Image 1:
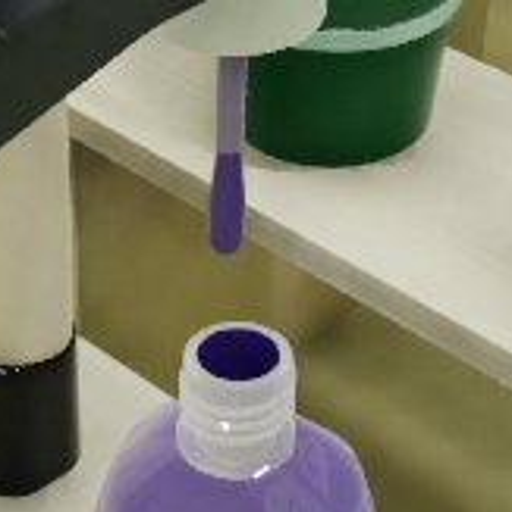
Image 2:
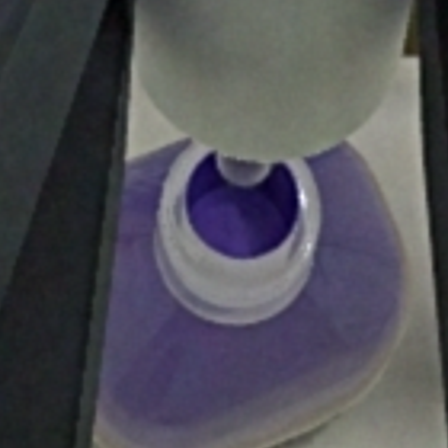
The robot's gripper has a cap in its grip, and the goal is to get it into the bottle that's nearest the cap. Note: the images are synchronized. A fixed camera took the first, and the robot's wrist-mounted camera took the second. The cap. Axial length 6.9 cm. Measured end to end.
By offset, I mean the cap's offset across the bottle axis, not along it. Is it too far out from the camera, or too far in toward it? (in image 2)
Too far in toward the camera, 1.7 mm.
